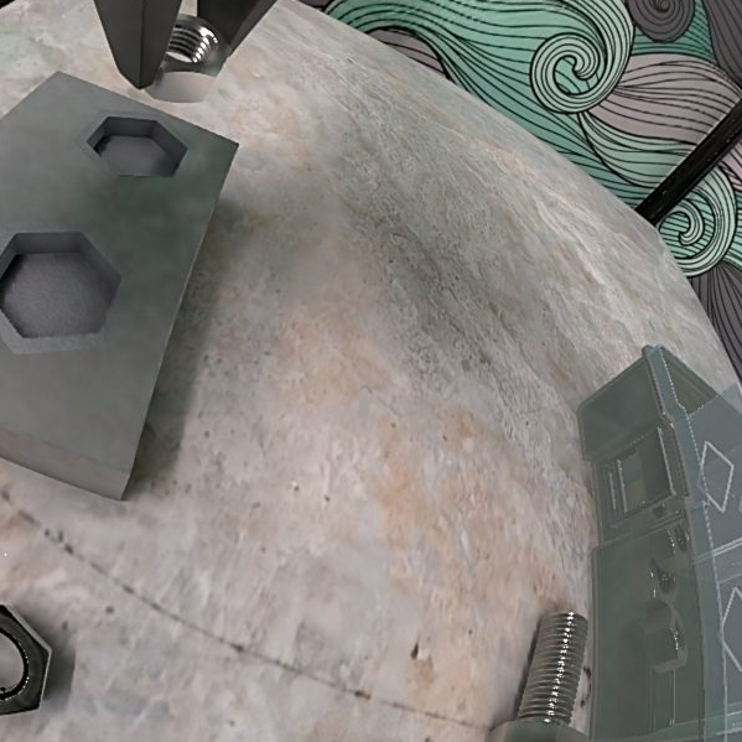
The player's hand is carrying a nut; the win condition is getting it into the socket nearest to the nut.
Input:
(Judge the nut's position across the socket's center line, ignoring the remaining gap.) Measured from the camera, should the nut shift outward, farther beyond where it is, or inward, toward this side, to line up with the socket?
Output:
Inward
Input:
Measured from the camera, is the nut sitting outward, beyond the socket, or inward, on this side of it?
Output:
Outward
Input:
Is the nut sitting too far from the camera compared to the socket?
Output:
Yes
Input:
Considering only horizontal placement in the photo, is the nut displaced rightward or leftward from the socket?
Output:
It's displaced rightward.
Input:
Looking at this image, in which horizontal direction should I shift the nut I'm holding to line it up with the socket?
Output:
To the left.
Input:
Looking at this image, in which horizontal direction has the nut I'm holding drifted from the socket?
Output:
To the right.
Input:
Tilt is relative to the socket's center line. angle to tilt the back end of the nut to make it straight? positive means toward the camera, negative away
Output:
-15°
